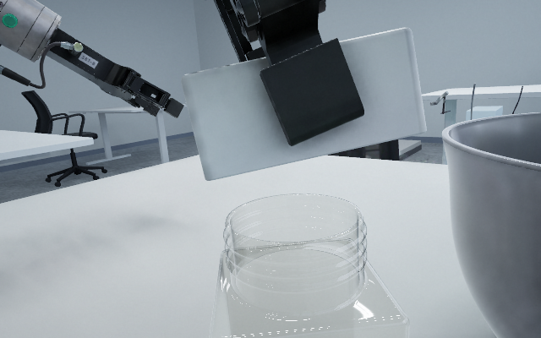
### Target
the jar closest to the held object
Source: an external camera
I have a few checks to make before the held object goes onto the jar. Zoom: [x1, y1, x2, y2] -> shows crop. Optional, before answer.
[160, 28, 470, 338]
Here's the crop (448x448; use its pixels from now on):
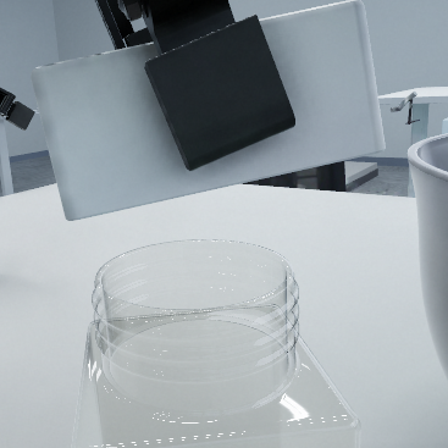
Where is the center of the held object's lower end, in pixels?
(204, 173)
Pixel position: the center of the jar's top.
(192, 269)
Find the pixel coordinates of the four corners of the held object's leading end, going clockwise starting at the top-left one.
(89, 186), (288, 143), (391, 150), (64, 223)
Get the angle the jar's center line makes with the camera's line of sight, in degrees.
69.2°
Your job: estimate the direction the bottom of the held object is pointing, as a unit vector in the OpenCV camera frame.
[0.21, 0.97, 0.15]
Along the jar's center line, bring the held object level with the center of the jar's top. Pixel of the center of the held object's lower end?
(208, 265)
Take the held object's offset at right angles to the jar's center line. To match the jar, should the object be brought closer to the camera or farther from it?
Closer
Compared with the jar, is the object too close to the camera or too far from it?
Too far
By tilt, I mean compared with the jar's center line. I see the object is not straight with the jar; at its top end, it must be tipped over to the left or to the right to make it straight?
It must be tipped to the right.
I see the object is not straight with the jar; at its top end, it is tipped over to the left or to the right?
It is tipped to the left.
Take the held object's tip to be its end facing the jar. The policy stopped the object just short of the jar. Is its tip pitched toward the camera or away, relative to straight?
Its tip is pitched toward the camera.
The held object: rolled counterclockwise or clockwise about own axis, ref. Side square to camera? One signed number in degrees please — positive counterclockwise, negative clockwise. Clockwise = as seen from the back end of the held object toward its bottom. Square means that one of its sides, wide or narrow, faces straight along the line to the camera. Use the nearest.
7.4
